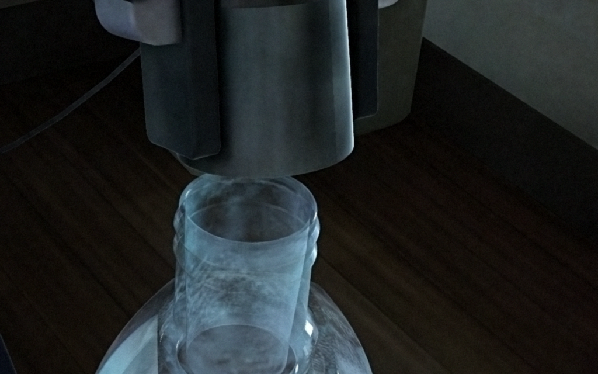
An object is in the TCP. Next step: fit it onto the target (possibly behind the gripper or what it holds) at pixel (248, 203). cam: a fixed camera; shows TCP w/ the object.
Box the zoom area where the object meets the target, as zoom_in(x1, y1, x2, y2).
zoom_in(80, 0, 420, 340)
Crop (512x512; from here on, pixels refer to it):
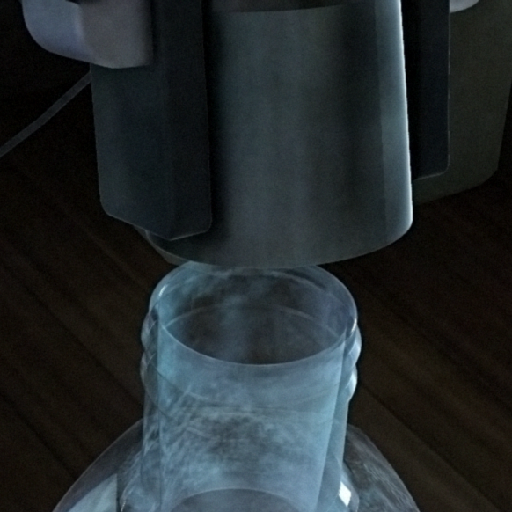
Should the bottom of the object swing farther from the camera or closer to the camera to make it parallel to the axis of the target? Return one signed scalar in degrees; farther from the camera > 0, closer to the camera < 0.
14
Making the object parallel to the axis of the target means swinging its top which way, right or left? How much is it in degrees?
right, 7 degrees
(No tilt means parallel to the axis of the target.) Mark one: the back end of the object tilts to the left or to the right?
left
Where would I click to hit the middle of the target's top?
(254, 305)
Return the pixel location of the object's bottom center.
(279, 226)
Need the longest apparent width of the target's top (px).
210 px
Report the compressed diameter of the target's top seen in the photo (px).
120 px
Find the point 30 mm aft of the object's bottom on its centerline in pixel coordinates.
(270, 43)
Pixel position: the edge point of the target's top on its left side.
(148, 296)
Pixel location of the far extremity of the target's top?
(259, 247)
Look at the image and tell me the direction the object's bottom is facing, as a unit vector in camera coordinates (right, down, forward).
[0.04, 0.94, 0.34]
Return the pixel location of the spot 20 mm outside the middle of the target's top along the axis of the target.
(262, 203)
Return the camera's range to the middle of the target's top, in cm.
30.5 cm
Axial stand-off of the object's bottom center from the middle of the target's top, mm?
15.5 mm
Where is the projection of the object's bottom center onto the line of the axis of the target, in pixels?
(260, 227)
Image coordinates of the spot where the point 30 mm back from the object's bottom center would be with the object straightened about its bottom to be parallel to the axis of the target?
(294, 60)
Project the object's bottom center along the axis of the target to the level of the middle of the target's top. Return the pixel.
(272, 304)
